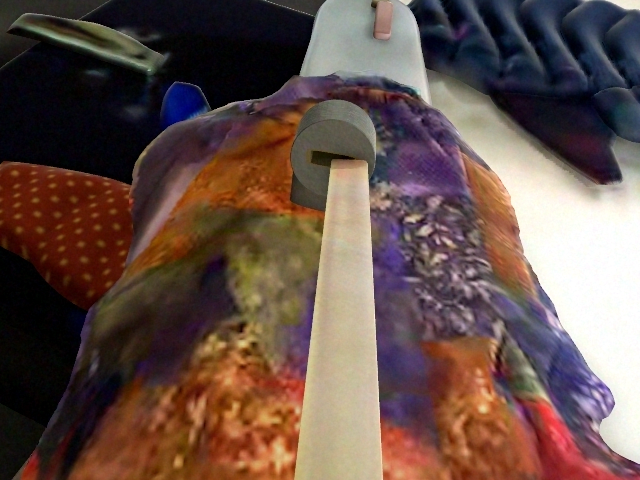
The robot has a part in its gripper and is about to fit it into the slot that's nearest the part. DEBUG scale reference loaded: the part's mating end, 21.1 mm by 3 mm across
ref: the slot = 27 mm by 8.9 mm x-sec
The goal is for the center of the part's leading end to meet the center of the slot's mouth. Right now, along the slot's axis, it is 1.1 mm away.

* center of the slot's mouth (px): (332, 160)
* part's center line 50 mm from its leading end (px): (348, 194)
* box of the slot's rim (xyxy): [310, 150, 355, 170]
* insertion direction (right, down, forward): [0.09, -0.55, 0.83]
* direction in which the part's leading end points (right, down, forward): [0.06, -0.46, 0.88]
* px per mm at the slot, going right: 1.7
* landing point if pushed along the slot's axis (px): (349, 160)
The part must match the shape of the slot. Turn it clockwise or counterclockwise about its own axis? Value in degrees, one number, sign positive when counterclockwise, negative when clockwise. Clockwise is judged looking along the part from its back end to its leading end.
-7
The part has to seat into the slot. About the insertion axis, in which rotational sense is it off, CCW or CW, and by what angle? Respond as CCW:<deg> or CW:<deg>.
CCW:7
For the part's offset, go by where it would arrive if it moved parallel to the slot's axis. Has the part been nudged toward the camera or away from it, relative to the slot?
Toward it
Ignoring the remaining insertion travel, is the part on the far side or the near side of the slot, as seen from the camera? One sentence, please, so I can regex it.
It is on the near side.
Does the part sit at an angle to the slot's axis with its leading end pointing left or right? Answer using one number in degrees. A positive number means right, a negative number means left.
-1
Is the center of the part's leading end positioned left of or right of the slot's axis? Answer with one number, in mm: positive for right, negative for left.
10
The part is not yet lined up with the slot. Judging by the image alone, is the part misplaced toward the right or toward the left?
Toward the right
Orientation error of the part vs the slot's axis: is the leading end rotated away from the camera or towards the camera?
away
